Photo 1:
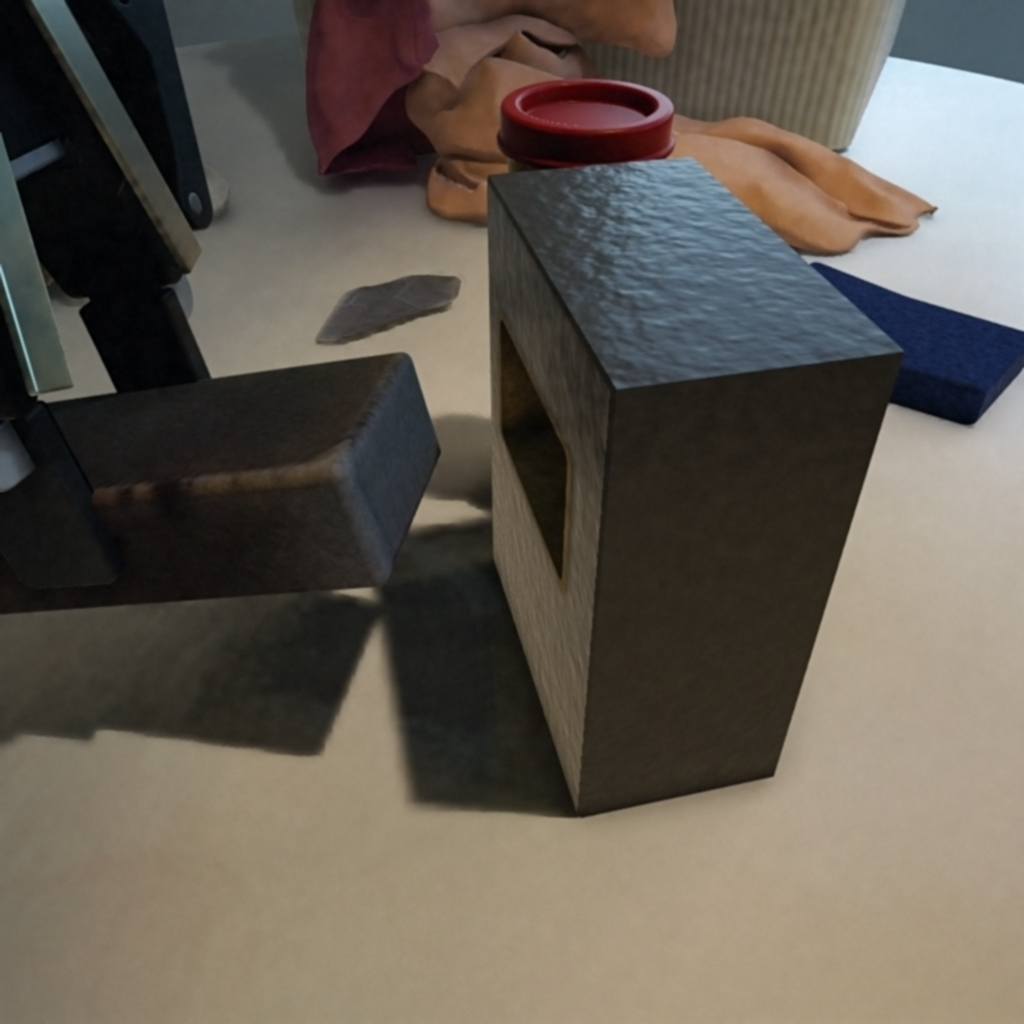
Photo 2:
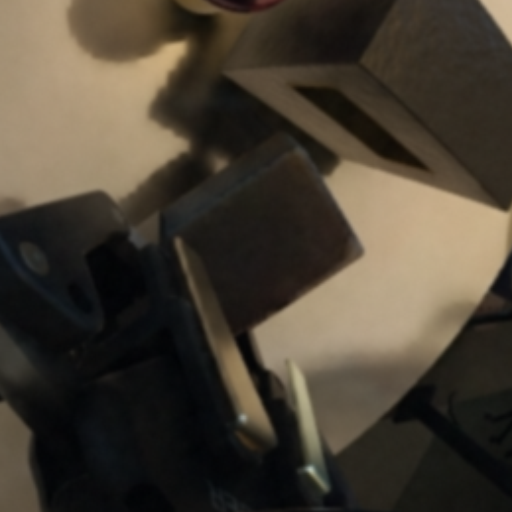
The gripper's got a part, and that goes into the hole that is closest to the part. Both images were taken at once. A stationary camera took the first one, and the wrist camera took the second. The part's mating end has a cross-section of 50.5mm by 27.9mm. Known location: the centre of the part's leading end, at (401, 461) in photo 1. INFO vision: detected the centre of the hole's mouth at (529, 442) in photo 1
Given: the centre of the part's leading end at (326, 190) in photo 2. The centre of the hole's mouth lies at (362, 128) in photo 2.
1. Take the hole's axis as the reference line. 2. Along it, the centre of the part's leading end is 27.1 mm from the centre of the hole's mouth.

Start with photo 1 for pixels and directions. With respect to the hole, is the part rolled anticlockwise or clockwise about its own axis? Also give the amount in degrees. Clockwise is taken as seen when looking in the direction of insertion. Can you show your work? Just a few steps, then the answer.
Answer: Across its leading end, its midline runs from (381, 403) to (419, 514)
Matched to the hole, that would run from (379, 407) to (421, 510)
So it's rolled about 7° anticlockwise
Answer: 7 degrees anticlockwise
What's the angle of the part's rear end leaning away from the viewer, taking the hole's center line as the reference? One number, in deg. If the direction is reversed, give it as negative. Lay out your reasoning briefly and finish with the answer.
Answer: If it were straight, the part would be seen about 86° from end-on
It's seen about 112° from end-on
Its rear end leans 112 - 86 = 26° away from the viewer, so its leading end points toward the viewer
Answer: 26
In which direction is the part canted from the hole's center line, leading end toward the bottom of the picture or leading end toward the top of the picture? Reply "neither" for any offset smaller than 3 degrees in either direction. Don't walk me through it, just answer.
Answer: neither
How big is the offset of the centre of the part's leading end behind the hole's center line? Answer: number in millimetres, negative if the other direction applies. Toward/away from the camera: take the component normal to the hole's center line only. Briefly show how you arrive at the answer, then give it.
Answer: Photo 1: leading end at (401, 461), hole at (529, 442)
Photo 2: leading end at (326, 190), hole at (362, 128)
Let g be the gap along the axis, d the offset away from photo 1's camera, and s the offset downward in photo 1
s ≈ 0.1 mm
In photo 1 it looks 26.5 mm out along the axis: 0.98 g + 0.2 d = 26.5
In photo 2 it looks 0.0 mm across the axis (right is positive): -1.0 d + 0.04 s = 0.0
Solving: g = 27.0 mm, d = 0.0 mm
Answer: 0.0
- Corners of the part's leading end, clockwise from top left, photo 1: (413, 348), (446, 453), (387, 590), (342, 472)
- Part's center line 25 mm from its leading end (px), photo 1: (292, 473)
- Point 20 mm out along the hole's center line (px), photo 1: (435, 455)
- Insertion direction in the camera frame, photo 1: [0.97, -0.15, 0.18]
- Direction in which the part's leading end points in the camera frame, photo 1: [0.96, -0.09, -0.27]
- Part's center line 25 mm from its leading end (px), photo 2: (269, 227)
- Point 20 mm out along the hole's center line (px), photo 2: (335, 173)
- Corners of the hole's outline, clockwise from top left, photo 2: (289, 85), (335, 87), (432, 172), (381, 157)
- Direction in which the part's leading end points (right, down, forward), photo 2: [0.83, -0.55, -0.05]
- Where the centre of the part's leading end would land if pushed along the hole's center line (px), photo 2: (362, 128)
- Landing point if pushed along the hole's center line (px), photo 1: (529, 443)
